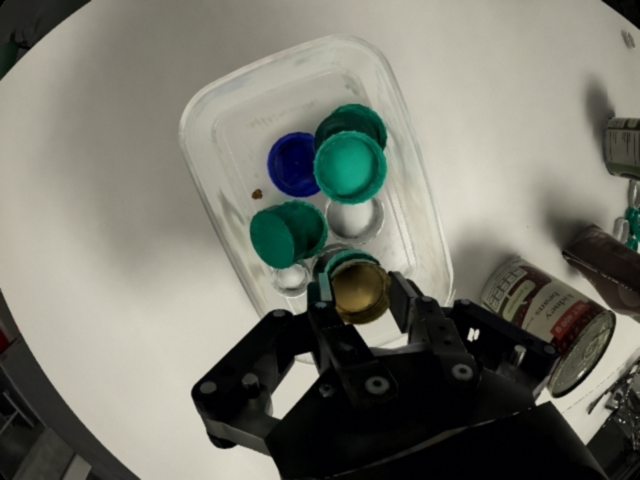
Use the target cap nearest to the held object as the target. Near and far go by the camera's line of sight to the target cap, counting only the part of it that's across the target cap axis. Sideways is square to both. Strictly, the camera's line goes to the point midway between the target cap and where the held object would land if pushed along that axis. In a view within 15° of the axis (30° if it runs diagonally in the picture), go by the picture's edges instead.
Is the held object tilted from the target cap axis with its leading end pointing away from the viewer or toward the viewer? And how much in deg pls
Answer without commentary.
7 degrees away
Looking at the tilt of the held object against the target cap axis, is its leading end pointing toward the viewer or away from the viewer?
away
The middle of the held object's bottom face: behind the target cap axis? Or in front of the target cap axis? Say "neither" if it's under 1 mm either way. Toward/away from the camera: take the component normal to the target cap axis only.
neither
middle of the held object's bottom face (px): (357, 288)
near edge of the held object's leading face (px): (346, 260)
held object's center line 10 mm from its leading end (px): (360, 294)
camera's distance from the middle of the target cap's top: 17.8 cm
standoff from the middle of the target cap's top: 8.3 mm
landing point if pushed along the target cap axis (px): (355, 282)
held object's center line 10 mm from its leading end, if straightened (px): (360, 296)
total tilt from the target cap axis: 7 degrees
